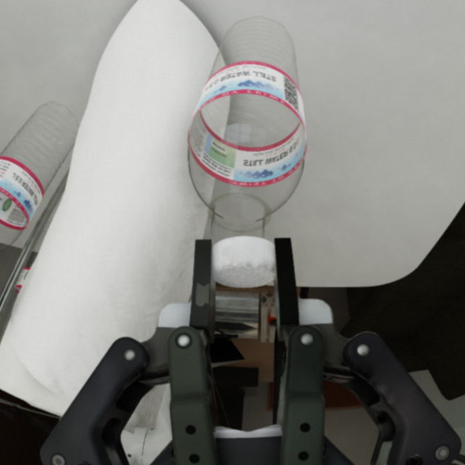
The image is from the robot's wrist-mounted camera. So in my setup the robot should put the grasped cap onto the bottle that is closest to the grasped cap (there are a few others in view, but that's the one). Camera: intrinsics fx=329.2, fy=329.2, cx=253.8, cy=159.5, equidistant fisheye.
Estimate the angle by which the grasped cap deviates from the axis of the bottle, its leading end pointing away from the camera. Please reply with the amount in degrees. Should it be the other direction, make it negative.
-5
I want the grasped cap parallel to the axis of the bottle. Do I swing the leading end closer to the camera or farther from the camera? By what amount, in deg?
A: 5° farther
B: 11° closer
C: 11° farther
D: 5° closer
A
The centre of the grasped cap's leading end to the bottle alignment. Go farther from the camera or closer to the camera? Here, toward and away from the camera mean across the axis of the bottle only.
closer
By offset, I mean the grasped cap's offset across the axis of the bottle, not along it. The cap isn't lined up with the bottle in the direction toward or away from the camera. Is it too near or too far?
Too far
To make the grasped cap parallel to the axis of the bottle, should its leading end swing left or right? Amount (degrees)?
right, 5°
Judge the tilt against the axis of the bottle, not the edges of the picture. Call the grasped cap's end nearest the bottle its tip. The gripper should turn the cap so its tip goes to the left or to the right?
So the tip goes to the right.
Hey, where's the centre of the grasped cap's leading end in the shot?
(244, 251)
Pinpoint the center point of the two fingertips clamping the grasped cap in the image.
(244, 252)
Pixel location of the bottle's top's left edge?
(210, 230)
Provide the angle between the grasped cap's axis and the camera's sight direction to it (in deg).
63°
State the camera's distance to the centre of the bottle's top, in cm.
13.7 cm
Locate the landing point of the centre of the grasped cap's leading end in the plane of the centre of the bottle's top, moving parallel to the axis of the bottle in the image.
(245, 243)
